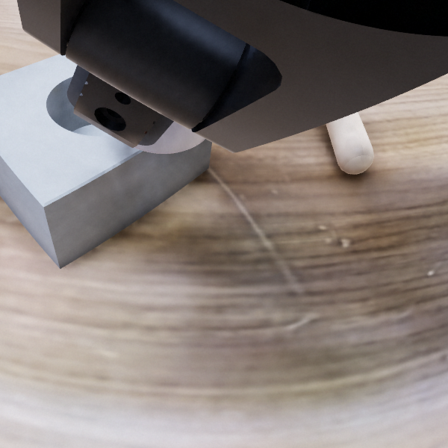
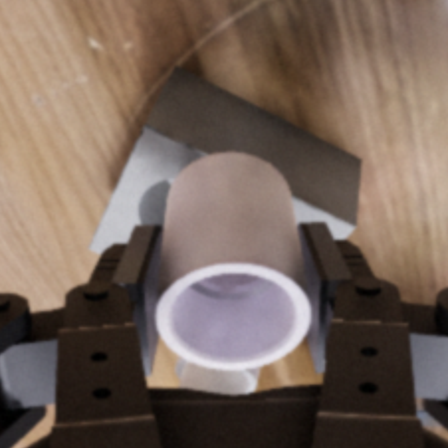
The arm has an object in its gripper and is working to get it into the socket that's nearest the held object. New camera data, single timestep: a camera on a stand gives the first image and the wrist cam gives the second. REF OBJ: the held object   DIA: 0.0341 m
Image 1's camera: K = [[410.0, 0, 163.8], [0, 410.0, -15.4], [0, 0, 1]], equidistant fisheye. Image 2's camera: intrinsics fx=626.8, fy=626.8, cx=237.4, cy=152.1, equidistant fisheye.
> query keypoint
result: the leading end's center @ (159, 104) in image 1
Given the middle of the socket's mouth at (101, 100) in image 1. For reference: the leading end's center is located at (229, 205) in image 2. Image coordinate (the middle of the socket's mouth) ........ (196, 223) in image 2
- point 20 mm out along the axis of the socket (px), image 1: (99, 50)
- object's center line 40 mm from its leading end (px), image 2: (233, 309)
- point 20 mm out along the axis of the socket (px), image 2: (180, 270)
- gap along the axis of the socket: 15.6 mm
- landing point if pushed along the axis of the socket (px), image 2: (240, 167)
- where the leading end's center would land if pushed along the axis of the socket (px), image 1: (158, 144)
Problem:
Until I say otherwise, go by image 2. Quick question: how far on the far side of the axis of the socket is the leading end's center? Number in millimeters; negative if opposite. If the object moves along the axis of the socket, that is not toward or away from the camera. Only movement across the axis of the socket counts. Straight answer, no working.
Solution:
-29.4
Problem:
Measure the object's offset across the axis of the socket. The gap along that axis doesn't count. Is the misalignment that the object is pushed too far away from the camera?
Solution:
No
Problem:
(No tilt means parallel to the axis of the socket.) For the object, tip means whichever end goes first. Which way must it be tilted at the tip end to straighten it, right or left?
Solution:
right
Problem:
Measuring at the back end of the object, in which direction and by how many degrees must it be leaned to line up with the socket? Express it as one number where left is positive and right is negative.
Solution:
+10.4°
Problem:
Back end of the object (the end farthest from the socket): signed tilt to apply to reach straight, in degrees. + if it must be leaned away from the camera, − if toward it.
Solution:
12.5°
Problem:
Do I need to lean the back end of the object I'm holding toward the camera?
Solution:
No.
